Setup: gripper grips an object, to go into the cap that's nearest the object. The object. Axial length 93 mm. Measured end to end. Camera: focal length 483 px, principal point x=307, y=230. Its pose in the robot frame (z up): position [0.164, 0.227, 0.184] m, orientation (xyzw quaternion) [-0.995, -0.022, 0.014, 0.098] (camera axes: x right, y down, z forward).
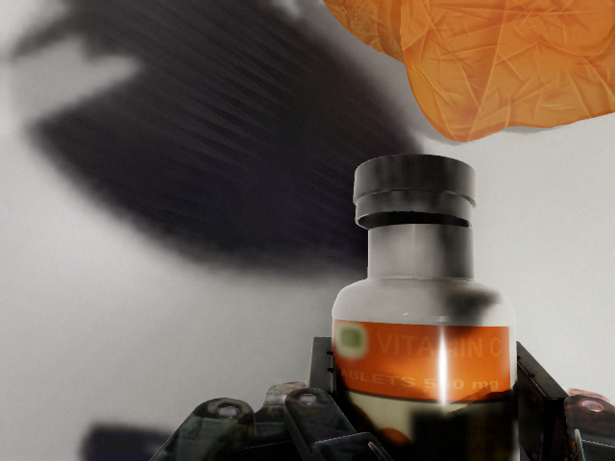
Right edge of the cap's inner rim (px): x=469, y=227
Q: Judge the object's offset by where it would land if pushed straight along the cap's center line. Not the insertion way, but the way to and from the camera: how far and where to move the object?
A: 3 mm farther from the camera
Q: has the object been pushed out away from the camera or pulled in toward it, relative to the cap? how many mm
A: pulled in toward the camera, 3 mm
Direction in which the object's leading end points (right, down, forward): [0.03, -0.99, 0.14]
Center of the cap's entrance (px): x=411, y=224
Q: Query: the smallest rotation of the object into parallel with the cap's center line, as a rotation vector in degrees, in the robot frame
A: [-3, 0, -3]
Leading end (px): x=419, y=231
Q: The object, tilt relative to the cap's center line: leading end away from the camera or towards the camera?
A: Towards
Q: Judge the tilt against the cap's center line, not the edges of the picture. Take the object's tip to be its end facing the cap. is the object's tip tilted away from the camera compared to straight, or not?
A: no
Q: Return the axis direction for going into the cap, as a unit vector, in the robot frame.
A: [0.04, 1.00, 0.00]
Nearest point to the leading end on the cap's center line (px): x=411, y=233
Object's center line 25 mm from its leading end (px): x=420, y=311
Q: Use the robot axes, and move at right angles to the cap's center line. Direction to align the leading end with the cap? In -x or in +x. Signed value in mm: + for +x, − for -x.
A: -2
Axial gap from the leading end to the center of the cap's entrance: 3 mm
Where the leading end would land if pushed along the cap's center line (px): x=420, y=223
